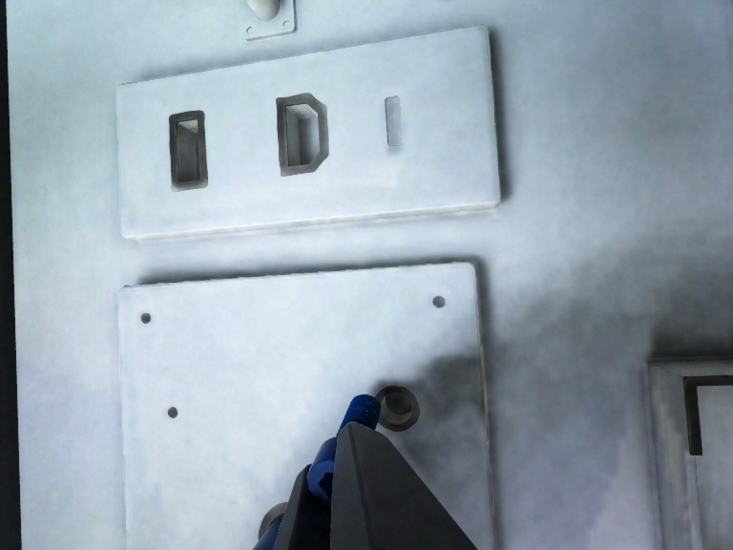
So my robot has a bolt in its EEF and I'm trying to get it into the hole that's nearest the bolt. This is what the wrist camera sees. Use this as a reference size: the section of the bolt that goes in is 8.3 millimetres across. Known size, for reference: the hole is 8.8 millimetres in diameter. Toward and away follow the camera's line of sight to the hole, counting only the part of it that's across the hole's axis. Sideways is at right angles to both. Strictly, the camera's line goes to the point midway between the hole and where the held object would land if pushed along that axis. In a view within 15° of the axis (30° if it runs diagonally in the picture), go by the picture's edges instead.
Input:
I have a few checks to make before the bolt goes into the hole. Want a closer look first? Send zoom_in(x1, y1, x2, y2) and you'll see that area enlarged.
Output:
zoom_in(310, 350, 430, 470)
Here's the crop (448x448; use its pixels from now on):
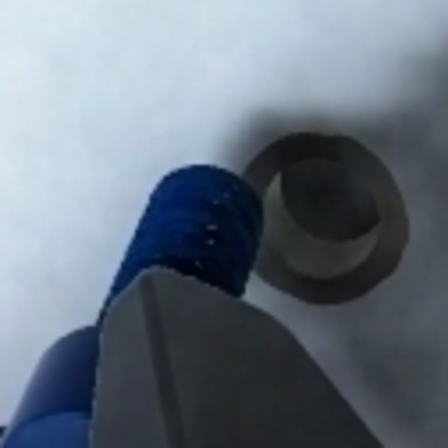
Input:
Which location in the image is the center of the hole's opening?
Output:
[319, 218]
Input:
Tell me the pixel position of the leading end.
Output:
[207, 212]
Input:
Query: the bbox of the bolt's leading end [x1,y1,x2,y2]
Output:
[150, 160, 265, 262]
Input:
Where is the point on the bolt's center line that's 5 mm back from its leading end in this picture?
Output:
[192, 254]
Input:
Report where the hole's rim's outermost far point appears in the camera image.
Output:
[290, 269]
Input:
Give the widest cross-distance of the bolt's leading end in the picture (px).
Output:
118
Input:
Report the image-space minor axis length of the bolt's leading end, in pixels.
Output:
98
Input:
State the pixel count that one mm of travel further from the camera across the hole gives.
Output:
13.3
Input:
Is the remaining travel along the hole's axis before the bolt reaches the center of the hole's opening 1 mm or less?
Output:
no
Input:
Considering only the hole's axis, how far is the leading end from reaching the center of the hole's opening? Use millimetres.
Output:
7.4 mm
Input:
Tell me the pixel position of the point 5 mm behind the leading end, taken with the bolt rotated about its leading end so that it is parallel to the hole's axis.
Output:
[193, 231]
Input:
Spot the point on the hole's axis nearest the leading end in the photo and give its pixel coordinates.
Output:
[307, 246]
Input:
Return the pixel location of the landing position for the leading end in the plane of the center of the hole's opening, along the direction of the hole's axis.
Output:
[225, 186]
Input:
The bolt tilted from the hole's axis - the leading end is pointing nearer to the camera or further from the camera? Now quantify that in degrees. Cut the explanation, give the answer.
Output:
17.5° nearer
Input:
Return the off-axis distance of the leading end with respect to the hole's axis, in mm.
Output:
7.4
